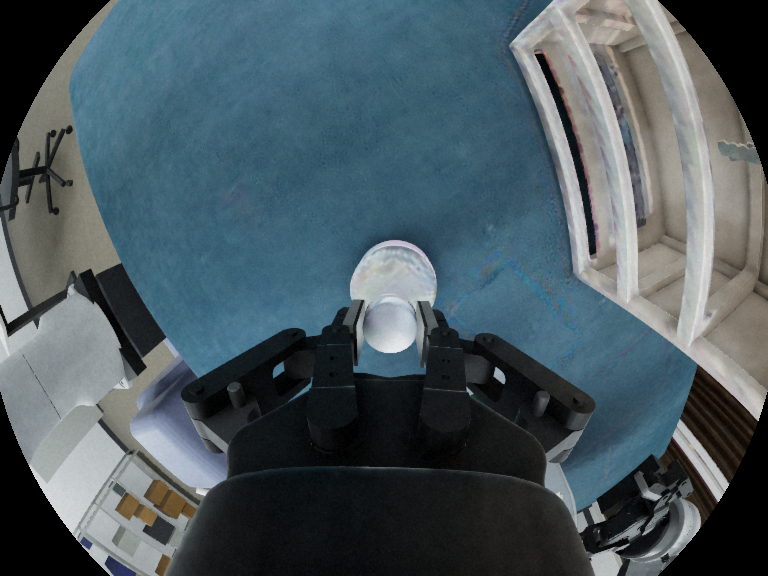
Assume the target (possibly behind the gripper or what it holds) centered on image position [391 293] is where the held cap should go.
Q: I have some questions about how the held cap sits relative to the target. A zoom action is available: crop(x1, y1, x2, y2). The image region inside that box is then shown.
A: crop(290, 240, 450, 400)
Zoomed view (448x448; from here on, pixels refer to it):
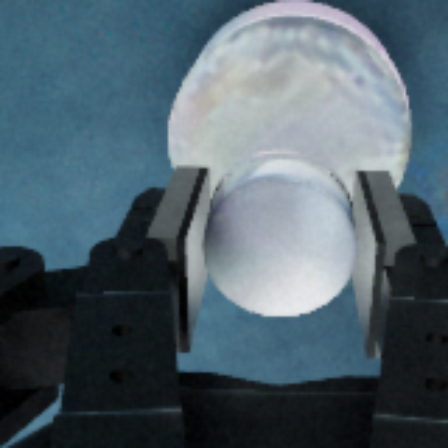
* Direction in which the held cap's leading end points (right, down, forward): [0.04, -0.28, 0.96]
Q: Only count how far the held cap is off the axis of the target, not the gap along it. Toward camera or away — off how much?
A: 4.2 mm away from the camera.
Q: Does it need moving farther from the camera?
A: No.
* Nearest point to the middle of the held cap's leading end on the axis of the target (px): [283, 196]
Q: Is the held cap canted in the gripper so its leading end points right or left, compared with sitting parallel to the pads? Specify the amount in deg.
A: 1 degree right
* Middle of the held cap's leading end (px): [281, 213]
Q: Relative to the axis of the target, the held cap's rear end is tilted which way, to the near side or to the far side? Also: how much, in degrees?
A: 5 degrees to the near side
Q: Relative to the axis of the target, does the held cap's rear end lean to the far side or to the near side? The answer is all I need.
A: Near side
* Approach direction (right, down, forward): [0.04, -0.37, 0.93]
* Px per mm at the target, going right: 4.1
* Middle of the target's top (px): [285, 149]
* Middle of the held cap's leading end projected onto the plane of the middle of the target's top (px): [283, 165]
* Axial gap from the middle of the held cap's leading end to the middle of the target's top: 25.5 mm
